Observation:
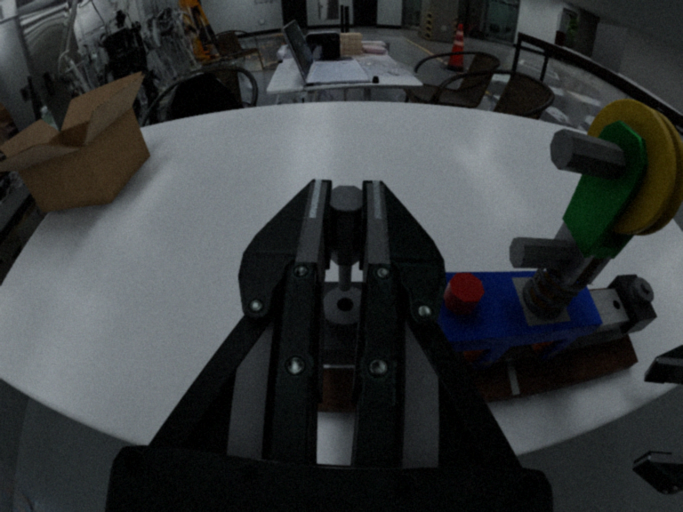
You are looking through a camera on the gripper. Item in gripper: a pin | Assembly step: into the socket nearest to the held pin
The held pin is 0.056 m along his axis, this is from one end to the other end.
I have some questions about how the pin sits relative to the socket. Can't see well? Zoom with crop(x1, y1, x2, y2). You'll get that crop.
crop(290, 220, 390, 320)
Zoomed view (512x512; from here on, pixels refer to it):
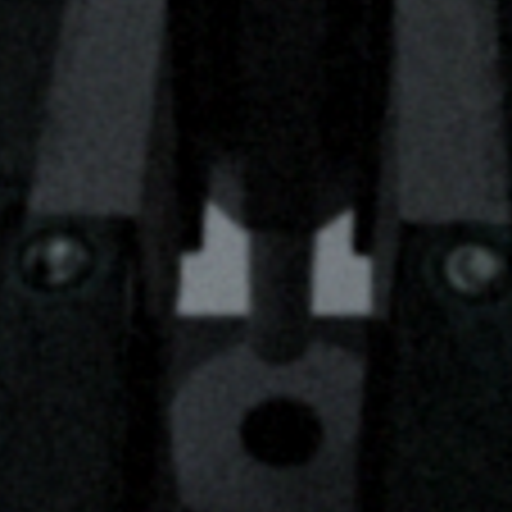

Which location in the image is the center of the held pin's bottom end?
(279, 343)

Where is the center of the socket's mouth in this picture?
(281, 432)

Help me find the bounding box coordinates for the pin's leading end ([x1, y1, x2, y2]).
[248, 317, 310, 370]

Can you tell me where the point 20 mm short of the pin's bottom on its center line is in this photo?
(282, 212)

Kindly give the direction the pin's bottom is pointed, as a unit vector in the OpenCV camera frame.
[0.00, 0.64, 0.77]

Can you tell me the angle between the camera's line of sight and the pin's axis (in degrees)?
34

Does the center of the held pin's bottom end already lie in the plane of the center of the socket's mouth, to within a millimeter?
no

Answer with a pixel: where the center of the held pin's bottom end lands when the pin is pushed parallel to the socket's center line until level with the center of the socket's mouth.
(280, 415)

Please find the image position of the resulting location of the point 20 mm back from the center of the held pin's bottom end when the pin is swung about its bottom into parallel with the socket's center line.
(276, 207)

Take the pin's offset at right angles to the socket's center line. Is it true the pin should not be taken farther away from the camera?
Yes

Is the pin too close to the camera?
No.

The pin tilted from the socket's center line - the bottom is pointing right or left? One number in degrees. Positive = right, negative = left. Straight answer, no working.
-1

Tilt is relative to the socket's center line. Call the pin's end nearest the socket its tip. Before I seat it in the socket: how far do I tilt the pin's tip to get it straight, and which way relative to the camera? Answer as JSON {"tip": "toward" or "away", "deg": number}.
{"tip": "toward", "deg": 2}
